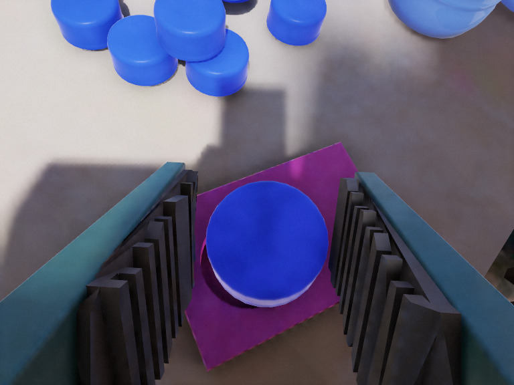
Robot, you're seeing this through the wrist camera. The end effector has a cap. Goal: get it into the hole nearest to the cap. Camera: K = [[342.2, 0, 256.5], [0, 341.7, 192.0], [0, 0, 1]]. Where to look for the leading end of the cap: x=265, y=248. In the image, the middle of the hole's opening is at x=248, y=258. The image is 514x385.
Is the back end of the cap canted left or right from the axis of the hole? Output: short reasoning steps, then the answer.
Bottom at x=265, y=248
10 mm back along its center line: x=266, y=238
If it were straight, that would be at x=272, y=239
The difference has a component of 5.3 px left
At about 4.2 px/mm, that's 5.3 / 4.2 = 1.3 mm
Its back end leans asin(1.3 / 10) = 7° that way, so its bottom points right
So: Left

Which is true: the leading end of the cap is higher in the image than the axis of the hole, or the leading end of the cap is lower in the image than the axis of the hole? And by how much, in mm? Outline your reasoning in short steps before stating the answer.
Bottom at x=265, y=248, hole at x=248, y=258
Gap along the axis ≈ 26.9 mm
Pushed straight in, it lands at x=253, y=266
Its miss has a component of 8.1 px toward the bottom of the picture
Scale that way ≈ 2.99 px/mm
Offset = 8.1 / 2.99 = 2.7 mm
So: 2.7 mm lower

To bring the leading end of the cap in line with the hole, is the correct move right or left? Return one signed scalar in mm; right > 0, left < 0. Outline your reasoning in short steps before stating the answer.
Bottom at x=265, y=248, hole at x=248, y=258
Gap along the axis ≈ 26.9 mm
Pushed straight in, it lands at x=253, y=266
Its miss has a component of 4.8 px right
Scale that way ≈ 2.96 px/mm
Offset = 4.8 / 2.96 = 1.6 mm
So: -1.6
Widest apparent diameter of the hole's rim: 97 px
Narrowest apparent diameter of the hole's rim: 95 px
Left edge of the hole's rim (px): x=200, y=256
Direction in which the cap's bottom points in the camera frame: [0.00, 0.39, 0.92]
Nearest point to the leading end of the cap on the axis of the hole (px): x=259, y=238
